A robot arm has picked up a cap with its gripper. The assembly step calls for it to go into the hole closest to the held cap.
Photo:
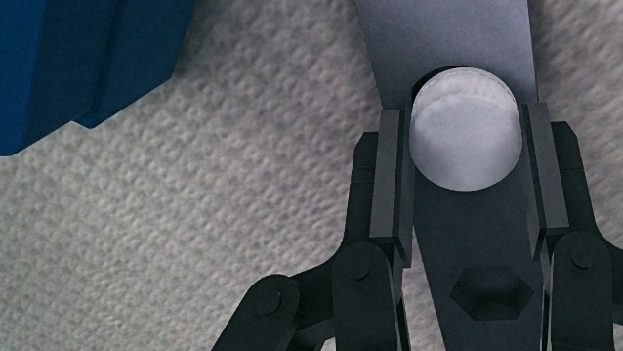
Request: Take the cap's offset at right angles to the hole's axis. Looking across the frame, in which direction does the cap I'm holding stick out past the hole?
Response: To the right.

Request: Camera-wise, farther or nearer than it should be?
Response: Nearer

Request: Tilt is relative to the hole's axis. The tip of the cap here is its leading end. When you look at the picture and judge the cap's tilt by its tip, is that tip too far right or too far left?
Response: The tip is too far left.

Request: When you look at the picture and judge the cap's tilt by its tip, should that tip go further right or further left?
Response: The tip should go further right.
